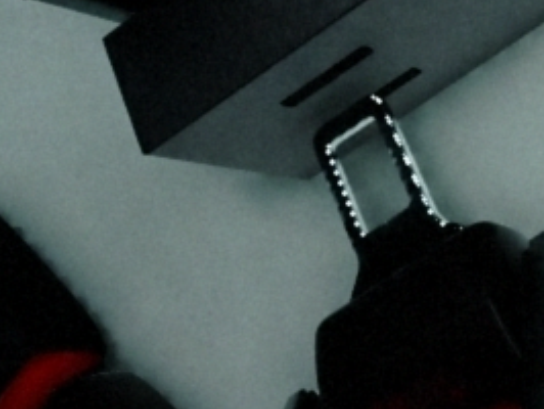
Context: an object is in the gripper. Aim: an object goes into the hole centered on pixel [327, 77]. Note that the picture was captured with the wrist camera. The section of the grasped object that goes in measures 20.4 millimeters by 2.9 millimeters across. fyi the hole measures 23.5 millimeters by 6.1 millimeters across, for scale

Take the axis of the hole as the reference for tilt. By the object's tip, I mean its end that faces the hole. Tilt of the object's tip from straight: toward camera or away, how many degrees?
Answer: Away, 6°

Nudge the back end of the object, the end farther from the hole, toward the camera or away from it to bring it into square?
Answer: Away from it

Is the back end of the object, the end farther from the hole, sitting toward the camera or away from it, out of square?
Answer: Toward the camera

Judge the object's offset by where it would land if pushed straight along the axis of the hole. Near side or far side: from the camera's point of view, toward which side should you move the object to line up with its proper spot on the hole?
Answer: Near side

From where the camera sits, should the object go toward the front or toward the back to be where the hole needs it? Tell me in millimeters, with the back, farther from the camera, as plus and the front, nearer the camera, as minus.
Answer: -15.8 mm

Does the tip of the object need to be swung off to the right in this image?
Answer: No.

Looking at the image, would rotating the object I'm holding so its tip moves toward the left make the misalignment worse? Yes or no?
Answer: No

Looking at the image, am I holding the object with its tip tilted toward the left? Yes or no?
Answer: No
